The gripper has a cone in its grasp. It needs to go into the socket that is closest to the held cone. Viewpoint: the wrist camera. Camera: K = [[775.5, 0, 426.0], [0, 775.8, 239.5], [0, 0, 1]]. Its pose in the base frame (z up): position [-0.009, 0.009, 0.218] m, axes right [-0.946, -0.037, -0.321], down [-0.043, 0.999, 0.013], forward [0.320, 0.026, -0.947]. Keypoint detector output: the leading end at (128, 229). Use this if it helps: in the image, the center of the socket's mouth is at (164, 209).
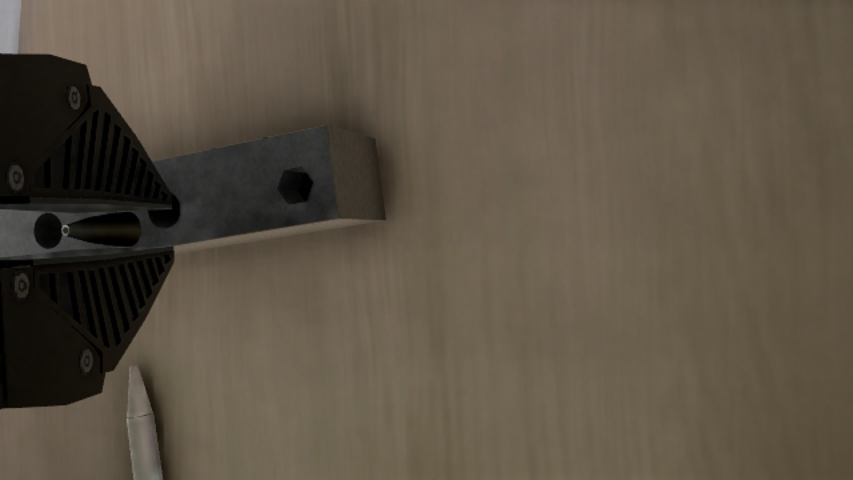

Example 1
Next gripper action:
Swing the cone's rear end 5° towards the camera, pivoting on its leading end. Move the cone 5.6 mm up in the image. Then guide it straight in.
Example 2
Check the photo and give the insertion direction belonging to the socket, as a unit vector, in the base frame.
[0.00, 0.00, -1.00]
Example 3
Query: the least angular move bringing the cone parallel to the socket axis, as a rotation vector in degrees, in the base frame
[1, -5, 0]
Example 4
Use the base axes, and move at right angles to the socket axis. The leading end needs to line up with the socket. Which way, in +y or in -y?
-y
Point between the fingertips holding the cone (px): (121, 229)
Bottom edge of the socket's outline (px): (163, 228)
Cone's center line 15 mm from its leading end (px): (82, 230)
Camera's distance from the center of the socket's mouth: 23.3 cm
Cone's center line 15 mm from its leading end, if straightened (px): (86, 229)
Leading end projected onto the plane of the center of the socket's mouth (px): (165, 229)
